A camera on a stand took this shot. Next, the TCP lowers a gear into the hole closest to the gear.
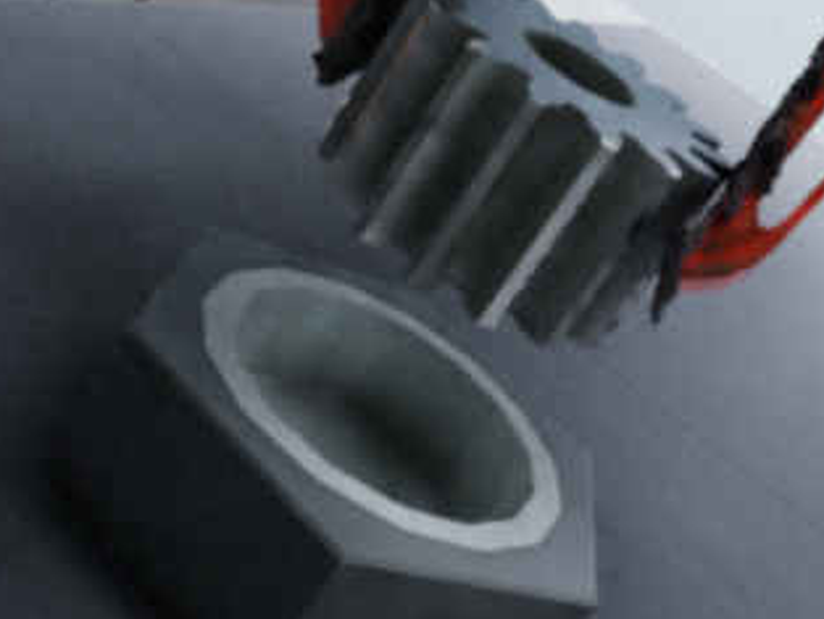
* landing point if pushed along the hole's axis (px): (374, 373)
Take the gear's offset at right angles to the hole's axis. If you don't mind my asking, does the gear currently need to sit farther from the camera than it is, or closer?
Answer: closer
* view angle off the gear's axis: 68 degrees
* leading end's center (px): (467, 233)
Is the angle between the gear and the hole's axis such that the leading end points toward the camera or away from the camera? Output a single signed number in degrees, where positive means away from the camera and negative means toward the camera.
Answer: 4
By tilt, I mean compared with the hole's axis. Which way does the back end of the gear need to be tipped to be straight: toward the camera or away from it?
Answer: The back end needs to be tipped away from the camera.
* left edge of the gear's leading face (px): (325, 136)
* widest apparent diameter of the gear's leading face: 347 px
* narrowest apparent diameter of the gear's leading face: 133 px
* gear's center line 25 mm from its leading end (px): (578, 68)
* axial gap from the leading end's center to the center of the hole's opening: 23 mm
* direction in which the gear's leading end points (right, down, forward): [-0.51, 0.79, 0.34]
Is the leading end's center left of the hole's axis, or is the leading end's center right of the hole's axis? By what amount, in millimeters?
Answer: left, 3 mm
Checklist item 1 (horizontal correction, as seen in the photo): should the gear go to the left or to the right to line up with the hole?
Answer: Right
